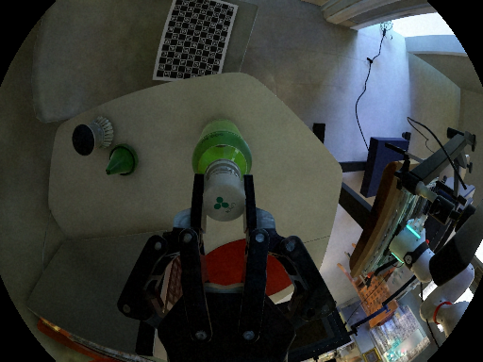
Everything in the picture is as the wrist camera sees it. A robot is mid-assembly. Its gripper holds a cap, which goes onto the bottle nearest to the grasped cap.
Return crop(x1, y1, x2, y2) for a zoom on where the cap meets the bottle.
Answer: crop(170, 130, 270, 230)
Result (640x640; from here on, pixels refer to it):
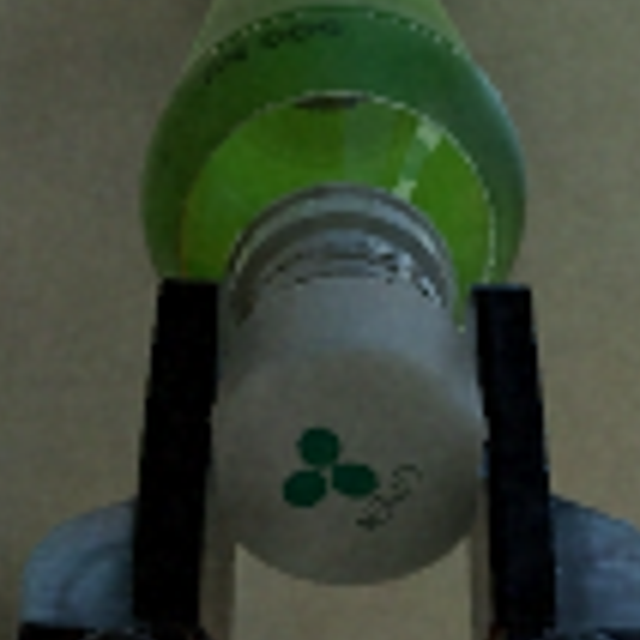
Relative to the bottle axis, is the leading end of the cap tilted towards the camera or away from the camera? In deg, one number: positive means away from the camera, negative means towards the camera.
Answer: 1
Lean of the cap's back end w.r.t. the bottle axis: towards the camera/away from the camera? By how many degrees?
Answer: 1° towards
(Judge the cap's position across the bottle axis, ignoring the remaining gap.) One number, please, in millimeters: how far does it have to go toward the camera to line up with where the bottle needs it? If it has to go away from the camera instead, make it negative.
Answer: -2 mm
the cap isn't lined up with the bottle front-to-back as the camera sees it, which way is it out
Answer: forward, toward the camera
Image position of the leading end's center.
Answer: (350, 393)
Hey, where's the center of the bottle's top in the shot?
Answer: (344, 361)
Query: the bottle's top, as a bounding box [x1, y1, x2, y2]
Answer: [244, 270, 442, 446]
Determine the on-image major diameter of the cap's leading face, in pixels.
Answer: 263
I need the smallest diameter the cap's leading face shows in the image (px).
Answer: 230
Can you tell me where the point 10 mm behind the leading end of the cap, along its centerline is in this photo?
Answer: (348, 439)
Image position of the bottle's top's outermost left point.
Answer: (243, 368)
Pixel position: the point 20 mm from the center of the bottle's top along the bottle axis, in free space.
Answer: (350, 447)
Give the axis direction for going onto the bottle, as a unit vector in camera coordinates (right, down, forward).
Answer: [-0.12, -0.44, 0.89]
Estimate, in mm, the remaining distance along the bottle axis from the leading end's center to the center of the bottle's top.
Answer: 12 mm
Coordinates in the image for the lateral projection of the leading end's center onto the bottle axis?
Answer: (347, 410)
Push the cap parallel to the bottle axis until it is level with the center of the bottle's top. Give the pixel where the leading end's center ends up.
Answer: (346, 345)
